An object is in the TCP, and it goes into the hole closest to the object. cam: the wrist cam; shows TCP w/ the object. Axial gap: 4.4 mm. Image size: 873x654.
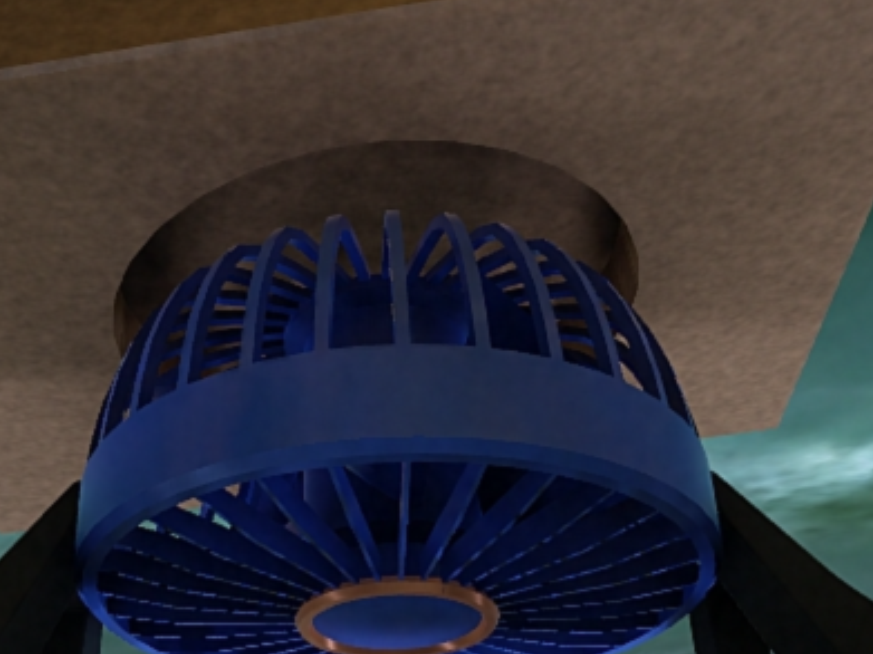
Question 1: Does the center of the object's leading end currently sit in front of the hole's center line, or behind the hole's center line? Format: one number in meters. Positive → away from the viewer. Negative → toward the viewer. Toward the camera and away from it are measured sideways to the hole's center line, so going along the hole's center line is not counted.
-0.0049
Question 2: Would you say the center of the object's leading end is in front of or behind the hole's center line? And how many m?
In front, 0.0049 m
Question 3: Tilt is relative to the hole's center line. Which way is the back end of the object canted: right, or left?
It's canted left.
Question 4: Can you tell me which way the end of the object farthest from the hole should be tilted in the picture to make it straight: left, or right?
Right
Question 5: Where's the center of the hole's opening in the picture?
[377, 324]
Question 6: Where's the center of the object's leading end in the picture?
[385, 329]
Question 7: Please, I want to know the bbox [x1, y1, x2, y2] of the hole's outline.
[113, 140, 637, 450]
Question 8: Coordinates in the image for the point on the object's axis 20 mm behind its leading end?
[389, 442]
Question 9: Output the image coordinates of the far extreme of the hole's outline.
[394, 446]
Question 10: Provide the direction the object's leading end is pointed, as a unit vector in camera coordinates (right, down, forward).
[-0.01, -0.84, 0.54]
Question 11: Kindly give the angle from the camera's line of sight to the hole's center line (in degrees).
55.6 degrees
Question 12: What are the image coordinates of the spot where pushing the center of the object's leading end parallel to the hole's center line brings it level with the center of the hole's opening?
[381, 306]
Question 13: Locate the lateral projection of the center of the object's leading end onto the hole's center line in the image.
[380, 347]
